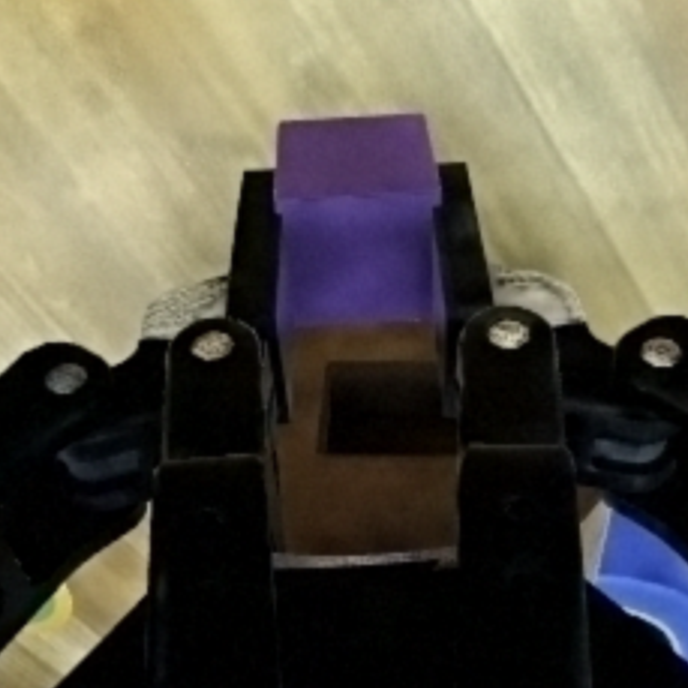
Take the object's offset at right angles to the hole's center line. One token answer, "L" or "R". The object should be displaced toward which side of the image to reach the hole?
R
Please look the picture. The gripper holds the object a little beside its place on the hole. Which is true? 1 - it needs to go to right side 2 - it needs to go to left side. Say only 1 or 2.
1
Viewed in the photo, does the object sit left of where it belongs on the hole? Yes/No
Yes
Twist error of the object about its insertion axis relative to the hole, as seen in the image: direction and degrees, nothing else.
counterclockwise 5°
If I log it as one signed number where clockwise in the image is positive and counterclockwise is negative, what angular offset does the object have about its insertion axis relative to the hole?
-5°
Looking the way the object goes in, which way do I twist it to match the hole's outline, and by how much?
Clockwise, 5°
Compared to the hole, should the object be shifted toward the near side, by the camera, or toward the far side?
Toward the far side, 4.1 mm.
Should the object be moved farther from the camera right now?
Yes
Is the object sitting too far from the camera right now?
No
